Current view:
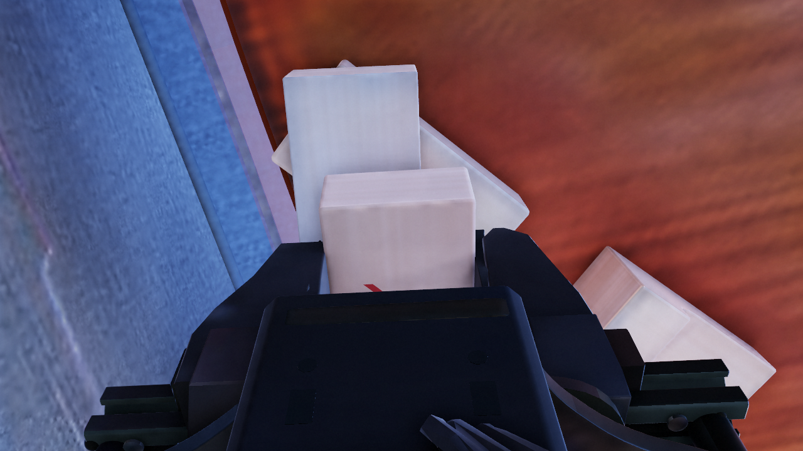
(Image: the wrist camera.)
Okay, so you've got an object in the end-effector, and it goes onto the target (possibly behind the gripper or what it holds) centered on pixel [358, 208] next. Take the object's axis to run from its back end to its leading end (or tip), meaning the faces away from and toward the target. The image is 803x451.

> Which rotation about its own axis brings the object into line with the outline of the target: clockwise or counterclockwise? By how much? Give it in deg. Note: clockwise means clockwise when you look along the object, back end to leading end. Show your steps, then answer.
Across its leading end, its midline runs from (338, 293) to (467, 285)
Matched to the target, that would run from (338, 292) to (467, 286)
So it's rolled about 1° counterclockwise
Answer: clockwise, 1 deg

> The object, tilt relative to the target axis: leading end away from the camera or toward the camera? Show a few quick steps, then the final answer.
Leading end at (403, 289)
10 mm back along its center line: (404, 316)
If it were straight, that would be at (404, 309)
The difference has a component of 8.3 px away from the camera
At about 4.2 px/mm, that's 8.3 / 4.2 = 2.0 mm
Its back end leans asin(2.0 / 10) = 12° that way, so its leading end points toward the camera
Answer: toward

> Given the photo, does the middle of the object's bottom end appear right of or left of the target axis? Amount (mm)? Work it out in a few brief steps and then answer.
Leading end at (403, 289), target at (358, 208)
Gap along the axis ≈ 8.1 mm
Pushed straight on, it lands at (402, 275)
Its miss has a component of 44.8 px right
Scale that way ≈ 4.25 px/mm
Offset = 44.8 / 4.25 = 10.5 mm
Answer: right, 10.5 mm

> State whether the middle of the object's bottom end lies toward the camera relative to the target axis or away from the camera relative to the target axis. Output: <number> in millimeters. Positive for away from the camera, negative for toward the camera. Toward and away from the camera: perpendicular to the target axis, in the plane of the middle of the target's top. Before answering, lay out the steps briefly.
Leading end at (403, 289), target at (358, 208)
Gap along the axis ≈ 8.1 mm
Pushed straight on, it lands at (402, 275)
Its miss has a component of 66.0 px away from the camera
Scale that way ≈ 3.97 px/mm
Offset = 66.0 / 3.97 = 16.6 mm
Answer: +16.6

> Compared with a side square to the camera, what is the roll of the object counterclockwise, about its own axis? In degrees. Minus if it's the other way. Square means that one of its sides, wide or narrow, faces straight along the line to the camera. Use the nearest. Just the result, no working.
+1
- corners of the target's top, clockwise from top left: (280, 76), (419, 69), (427, 323), (306, 329)
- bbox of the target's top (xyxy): [280, 69, 427, 329]
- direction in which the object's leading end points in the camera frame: [-0.02, -0.51, 0.86]
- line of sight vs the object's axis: 36 deg
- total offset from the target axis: 19.7 mm
